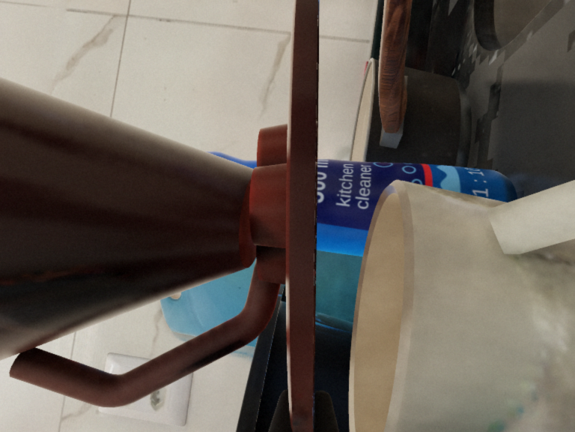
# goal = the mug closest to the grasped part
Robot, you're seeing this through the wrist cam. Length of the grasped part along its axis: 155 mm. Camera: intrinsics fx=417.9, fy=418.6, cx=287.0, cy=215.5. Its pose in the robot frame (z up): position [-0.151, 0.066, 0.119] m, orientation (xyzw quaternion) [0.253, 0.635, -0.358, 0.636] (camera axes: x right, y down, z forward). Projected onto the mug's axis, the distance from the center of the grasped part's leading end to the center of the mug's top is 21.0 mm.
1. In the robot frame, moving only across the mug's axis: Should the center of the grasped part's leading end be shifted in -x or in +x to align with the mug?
+x

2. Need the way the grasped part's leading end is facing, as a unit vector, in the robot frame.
[-0.10, -0.07, -0.99]

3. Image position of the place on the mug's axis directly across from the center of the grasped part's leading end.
(302, 309)

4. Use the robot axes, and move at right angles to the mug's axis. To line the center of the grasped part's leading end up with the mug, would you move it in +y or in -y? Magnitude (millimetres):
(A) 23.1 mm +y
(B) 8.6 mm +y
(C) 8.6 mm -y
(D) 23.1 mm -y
A

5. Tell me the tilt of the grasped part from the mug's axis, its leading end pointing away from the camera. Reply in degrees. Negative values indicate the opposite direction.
-1

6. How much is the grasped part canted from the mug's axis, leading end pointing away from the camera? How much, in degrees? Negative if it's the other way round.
-1

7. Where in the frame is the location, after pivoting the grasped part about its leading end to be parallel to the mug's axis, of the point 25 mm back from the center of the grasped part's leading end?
(238, 194)

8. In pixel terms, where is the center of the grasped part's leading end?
(316, 204)

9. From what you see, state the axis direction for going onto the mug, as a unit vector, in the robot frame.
[0.00, 0.00, -1.00]

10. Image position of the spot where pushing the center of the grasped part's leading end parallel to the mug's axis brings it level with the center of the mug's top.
(383, 213)

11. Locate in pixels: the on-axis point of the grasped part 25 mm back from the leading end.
(238, 203)

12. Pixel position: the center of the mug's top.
(370, 319)

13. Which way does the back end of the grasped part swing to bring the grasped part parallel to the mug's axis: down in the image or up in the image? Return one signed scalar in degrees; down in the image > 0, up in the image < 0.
-7

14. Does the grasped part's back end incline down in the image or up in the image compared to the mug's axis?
down

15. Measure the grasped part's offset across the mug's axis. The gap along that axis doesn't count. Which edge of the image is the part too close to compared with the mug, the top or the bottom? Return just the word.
top

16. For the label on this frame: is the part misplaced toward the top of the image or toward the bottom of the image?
Top
